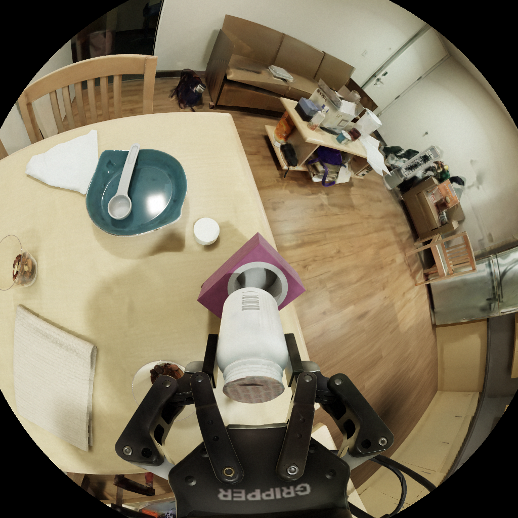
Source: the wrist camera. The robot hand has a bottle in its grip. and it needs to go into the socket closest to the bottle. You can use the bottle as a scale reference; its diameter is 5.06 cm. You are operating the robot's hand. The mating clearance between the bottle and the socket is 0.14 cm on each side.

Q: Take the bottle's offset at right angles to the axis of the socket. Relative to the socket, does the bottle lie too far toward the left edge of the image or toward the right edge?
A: It lies too far toward the left edge.
